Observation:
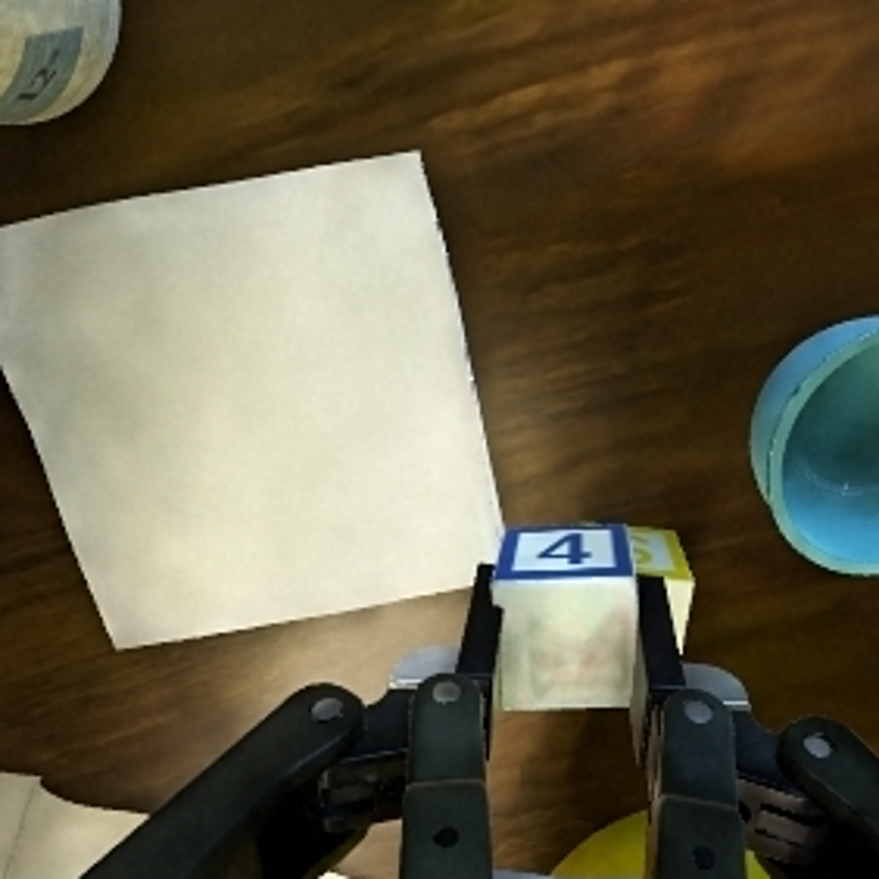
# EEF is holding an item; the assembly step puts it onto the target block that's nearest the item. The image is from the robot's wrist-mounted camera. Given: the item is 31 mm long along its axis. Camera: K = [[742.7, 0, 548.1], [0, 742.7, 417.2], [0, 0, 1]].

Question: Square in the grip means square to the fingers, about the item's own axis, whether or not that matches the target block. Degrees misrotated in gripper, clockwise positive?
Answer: -8°
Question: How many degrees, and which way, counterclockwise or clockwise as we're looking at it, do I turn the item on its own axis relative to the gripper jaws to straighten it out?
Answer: 8 degrees clockwise
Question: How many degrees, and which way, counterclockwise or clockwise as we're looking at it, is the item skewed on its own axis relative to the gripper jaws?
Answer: 8 degrees counterclockwise
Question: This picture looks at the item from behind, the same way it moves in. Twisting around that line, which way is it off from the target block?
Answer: Counterclockwise.
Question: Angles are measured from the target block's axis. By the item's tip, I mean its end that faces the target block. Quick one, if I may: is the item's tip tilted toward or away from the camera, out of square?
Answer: Away
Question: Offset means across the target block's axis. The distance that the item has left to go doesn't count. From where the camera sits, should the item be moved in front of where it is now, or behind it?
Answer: behind
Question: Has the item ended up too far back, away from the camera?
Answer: No
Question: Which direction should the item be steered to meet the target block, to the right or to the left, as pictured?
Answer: It should be steered to the right.
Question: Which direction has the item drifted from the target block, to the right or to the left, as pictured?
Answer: It has drifted to the left.
